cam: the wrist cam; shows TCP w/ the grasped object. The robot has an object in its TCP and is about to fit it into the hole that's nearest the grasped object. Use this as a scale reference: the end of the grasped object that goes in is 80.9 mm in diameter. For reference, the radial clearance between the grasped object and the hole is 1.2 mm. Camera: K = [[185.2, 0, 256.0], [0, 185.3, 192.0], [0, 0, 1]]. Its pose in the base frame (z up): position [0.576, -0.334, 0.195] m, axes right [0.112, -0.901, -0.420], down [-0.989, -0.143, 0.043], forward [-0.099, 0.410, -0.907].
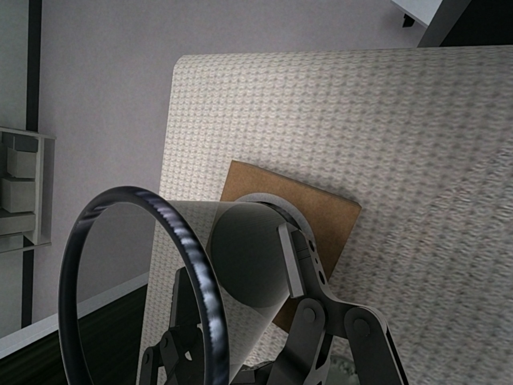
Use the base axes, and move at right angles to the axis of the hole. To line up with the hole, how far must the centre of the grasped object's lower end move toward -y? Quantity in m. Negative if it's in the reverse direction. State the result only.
-0.0026
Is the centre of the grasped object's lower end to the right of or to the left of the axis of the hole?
Right
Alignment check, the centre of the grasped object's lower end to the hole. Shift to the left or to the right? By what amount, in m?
Left, 0.0030 m
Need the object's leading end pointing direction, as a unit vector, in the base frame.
[-0.09, -0.06, -0.99]
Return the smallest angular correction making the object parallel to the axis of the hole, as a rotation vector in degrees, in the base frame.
[3, -5, 0]
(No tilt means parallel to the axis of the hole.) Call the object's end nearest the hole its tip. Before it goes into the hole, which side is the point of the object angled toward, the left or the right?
It's angled toward the right.
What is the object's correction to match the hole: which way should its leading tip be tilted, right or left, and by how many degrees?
Left, 2.8 degrees
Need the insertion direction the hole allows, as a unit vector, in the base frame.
[0.00, 0.00, -1.00]
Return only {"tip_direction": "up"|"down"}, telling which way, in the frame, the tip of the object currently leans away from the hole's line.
{"tip_direction": "down"}
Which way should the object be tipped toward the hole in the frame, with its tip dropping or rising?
rising
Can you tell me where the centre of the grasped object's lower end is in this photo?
(252, 252)
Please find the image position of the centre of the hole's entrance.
(260, 246)
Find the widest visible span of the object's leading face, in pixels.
106 px
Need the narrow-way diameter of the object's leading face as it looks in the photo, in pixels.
87 px
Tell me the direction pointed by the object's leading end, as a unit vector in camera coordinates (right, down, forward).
[0.46, 0.05, 0.89]
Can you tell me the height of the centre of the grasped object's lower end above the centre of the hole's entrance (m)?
0.0240 m
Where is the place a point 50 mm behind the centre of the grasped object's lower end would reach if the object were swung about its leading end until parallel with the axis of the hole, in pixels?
(213, 282)
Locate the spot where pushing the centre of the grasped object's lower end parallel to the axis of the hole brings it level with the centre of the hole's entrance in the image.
(263, 243)
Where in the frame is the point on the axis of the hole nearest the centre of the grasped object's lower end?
(249, 255)
